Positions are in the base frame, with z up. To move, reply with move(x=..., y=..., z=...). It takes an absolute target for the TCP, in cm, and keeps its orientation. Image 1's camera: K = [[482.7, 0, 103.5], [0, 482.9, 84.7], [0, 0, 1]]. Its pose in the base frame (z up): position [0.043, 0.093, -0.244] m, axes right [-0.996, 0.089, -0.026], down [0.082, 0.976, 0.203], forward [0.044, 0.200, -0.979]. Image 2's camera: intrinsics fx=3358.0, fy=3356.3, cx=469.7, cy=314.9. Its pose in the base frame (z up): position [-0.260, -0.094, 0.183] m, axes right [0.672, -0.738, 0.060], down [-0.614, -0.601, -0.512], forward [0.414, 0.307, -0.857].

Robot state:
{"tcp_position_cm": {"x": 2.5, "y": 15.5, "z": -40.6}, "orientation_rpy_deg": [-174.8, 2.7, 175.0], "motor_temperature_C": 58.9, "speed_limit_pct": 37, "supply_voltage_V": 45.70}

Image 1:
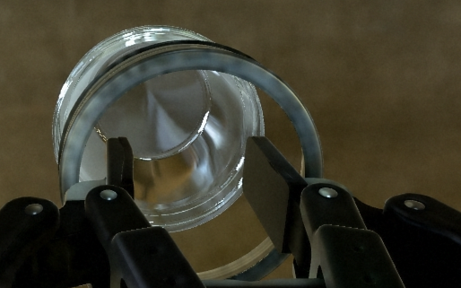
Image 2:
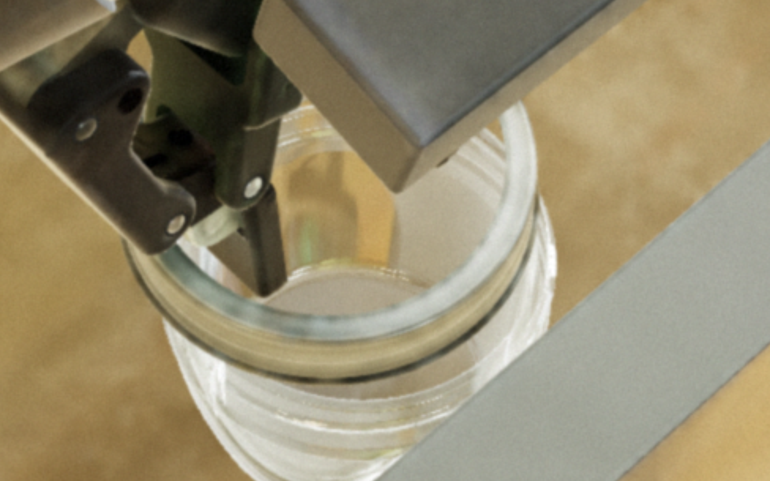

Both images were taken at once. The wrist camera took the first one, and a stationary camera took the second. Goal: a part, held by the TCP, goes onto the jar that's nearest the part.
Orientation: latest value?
[-174.8, 2.7, 175.0]
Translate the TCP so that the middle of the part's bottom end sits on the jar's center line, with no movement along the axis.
move(x=3.1, y=15.1, z=-40.6)
